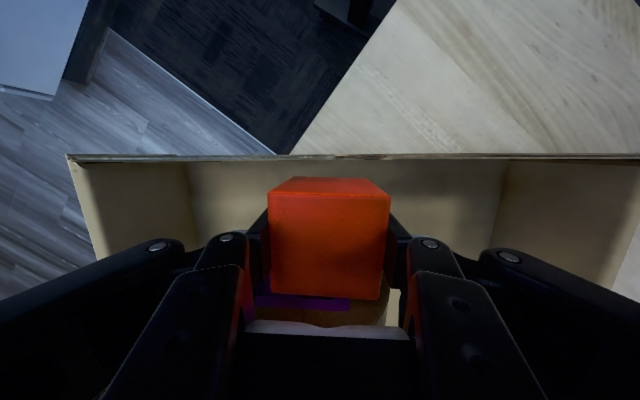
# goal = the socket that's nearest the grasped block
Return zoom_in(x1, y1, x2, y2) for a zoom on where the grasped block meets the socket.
zoom_in(200, 70, 530, 400)
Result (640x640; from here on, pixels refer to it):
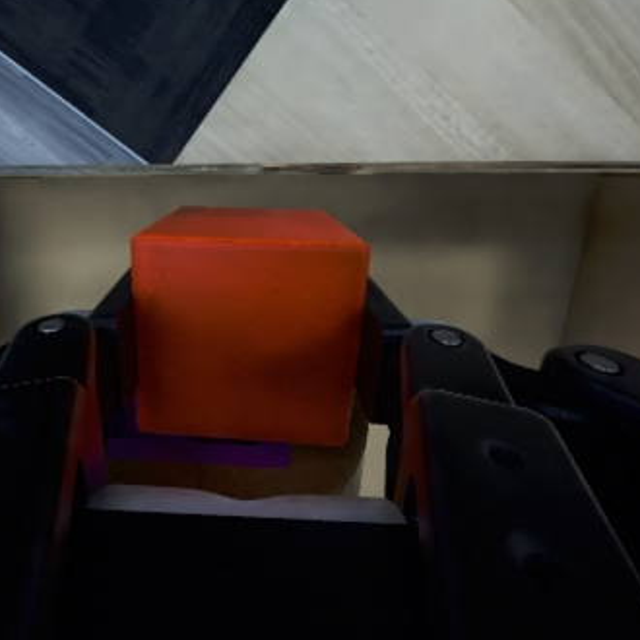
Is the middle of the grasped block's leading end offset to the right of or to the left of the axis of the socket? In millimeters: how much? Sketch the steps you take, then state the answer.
Leading end at (244,380), socket at (176,375)
Gap along the axis ≈ 1.3 mm
Pushed straight in, it lands at (243,384)
Its miss has a component of 67.7 px right
Scale that way ≈ 3.16 px/mm
Offset = 67.7 / 3.16 = 21.4 mm
=> 21.4 mm right
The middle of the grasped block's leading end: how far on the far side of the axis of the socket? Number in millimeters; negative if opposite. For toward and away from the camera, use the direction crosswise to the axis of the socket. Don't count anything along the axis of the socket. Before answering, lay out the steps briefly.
Leading end at (244,380), socket at (176,375)
Gap along the axis ≈ 1.3 mm
Pushed straight in, it lands at (243,384)
Its miss has a component of 9.0 px to the near side
Scale that way ≈ 1.84 px/mm
Offset = 9.0 / 1.84 = 4.9 mm
=> -4.9
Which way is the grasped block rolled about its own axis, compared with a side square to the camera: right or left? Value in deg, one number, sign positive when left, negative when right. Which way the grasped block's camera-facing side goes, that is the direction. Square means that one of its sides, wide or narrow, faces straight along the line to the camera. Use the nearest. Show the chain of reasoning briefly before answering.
Across its leading end, its midline runs from (162,375) to (327,385)
Square to the camera, that would run from (162,376) to (327,385)
So it's rolled about 1° left
=> 1
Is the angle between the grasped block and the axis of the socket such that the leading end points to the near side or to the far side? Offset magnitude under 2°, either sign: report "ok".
ok
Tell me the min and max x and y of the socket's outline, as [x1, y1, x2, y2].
[46, 332, 264, 446]
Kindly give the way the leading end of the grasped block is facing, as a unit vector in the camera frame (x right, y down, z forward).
[-0.03, 0.97, 0.24]
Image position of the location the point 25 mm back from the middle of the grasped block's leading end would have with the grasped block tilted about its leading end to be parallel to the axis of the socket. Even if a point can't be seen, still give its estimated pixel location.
(246,305)
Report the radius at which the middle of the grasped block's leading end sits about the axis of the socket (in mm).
22.0
